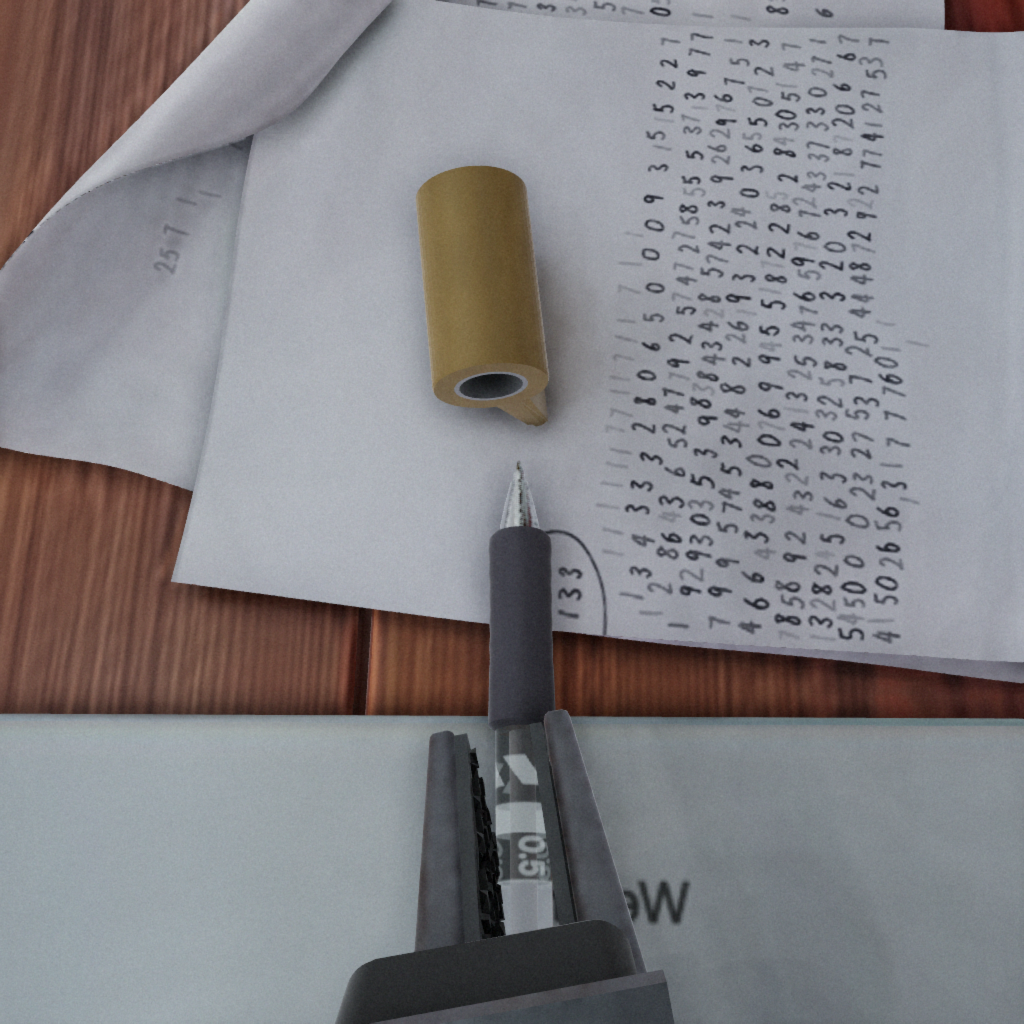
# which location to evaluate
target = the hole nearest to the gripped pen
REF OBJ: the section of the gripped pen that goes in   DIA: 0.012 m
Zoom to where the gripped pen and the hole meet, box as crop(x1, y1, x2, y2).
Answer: crop(330, 320, 690, 680)
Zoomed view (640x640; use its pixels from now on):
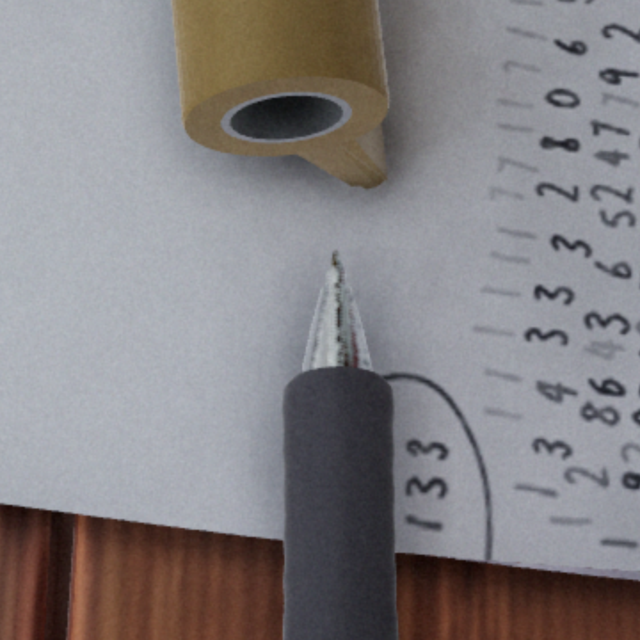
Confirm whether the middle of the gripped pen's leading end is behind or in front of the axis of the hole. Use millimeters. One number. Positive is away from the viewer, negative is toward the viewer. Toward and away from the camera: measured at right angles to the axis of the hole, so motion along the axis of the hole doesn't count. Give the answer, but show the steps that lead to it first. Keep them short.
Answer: Leading end at [335, 250], hole at [286, 118]
Gap along the axis ≈ 16.1 mm
Pushed straight in, it lands at [321, 114]
Its miss has a component of 0.2 px toward the viewer
Scale that way ≈ 3.36 px/mm
Offset = 0.2 / 3.36 = 0.1 mm
So: -0.1
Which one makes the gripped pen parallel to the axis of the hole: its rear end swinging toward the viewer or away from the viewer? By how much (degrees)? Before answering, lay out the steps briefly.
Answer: If it were straight, the gripped pen would be seen about 72° from end-on
It's seen about 64° from end-on
Its rear end leans 72 - 64 = 8° toward the viewer, so its leading end points away from the viewer
So: away, 8 degrees
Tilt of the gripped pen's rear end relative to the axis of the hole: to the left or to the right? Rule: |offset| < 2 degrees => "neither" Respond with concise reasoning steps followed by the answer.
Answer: Leading end at [335, 250]
30 mm back along its center line: [338, 508]
If it were straight, that would be at [365, 517]
The difference has a component of 25.5 px to the left
At about 9.51 px/mm, that's 25.5 / 9.51 = 2.7 mm
Its rear end leans asin(2.7 / 30) = 5° that way, so its leading end points to the right
So: left
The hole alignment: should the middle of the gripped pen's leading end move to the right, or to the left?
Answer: left
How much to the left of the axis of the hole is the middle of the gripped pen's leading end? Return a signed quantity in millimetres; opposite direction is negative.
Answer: -3.9
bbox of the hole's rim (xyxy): [230, 95, 342, 139]
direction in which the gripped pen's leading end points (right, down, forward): [-0.01, -0.92, 0.40]
